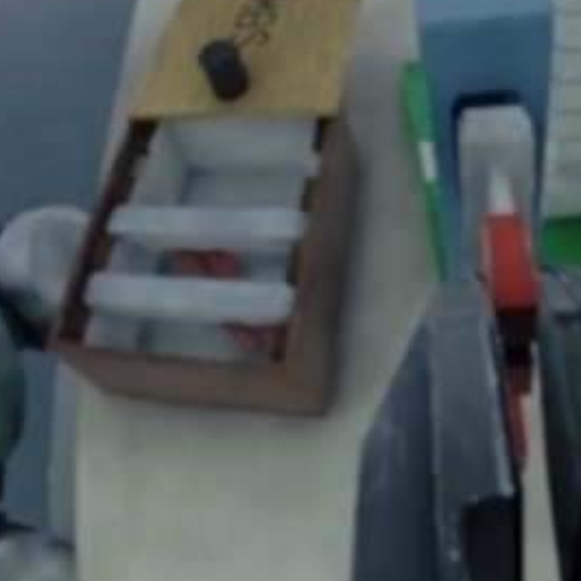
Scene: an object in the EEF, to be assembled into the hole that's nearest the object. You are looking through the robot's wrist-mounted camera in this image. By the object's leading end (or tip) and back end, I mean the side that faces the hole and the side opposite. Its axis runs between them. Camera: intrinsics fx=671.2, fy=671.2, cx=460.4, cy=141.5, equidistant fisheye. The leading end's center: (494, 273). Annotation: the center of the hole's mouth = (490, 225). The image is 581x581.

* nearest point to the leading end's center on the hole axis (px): (497, 276)
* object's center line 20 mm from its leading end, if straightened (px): (506, 363)
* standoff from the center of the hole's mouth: 12.6 mm
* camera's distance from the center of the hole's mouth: 14.6 cm
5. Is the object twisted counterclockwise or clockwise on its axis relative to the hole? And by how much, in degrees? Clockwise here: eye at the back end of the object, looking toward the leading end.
1° clockwise
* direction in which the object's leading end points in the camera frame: [-0.05, -0.58, 0.81]
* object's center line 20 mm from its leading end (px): (504, 351)
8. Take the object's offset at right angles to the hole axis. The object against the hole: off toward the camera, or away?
toward the camera
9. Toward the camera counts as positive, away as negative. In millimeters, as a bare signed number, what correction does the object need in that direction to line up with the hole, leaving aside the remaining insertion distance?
-1.5
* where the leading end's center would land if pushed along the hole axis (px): (487, 222)
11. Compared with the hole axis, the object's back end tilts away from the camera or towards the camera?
towards
